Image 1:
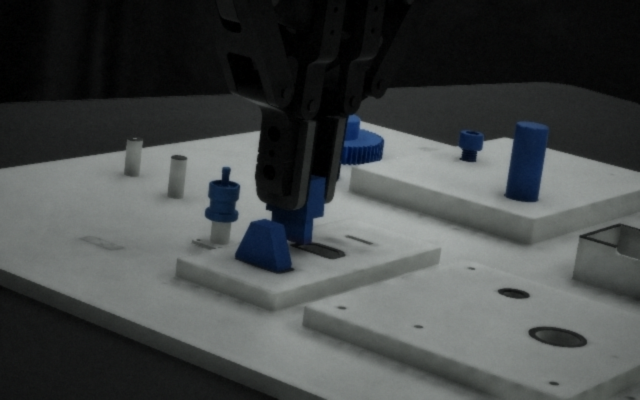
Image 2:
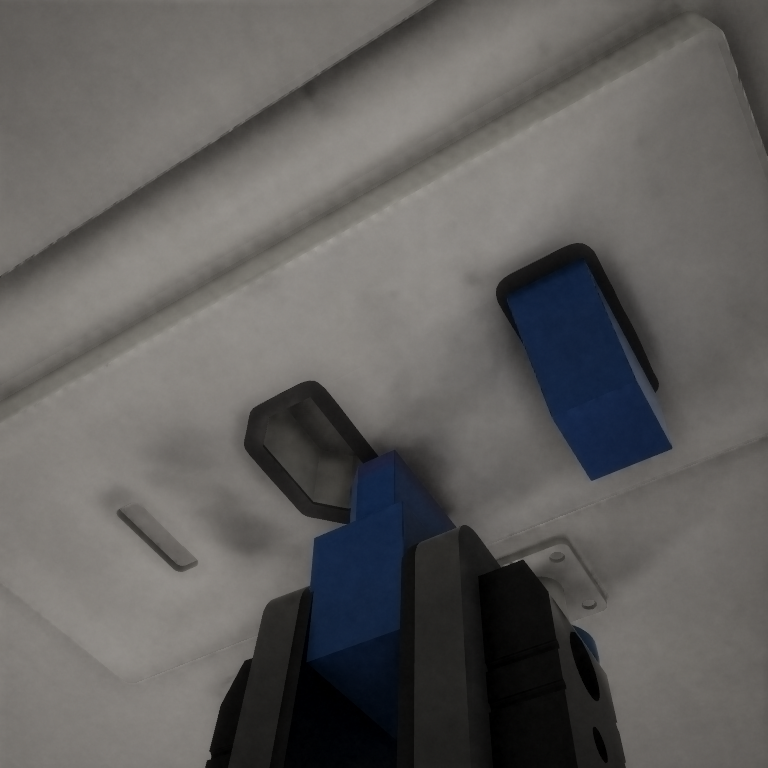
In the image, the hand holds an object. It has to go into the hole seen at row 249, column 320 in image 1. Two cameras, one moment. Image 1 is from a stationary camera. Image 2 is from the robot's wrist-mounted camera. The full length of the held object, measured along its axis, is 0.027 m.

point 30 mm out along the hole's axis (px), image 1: [328, 180]
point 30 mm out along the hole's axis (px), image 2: [292, 655]
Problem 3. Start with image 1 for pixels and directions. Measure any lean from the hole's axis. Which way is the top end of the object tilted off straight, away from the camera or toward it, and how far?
Away from the camera, 3 degrees
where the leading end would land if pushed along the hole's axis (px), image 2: [403, 487]
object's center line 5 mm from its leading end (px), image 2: [404, 533]
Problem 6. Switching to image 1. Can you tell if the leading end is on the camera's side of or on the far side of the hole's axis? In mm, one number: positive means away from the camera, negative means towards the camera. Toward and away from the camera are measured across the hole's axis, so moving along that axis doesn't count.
-0.4
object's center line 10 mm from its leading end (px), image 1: [294, 215]
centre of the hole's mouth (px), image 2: [319, 462]
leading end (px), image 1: [292, 239]
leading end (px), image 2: [403, 504]
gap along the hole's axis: 3.1 mm
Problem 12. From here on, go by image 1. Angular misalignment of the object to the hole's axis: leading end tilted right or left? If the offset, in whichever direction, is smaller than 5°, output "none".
none
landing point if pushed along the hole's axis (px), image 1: [291, 246]
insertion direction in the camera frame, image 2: [0.03, -0.57, 0.82]
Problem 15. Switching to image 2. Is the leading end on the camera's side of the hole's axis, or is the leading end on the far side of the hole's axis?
far side
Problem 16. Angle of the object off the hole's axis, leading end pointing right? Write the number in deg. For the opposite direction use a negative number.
-1
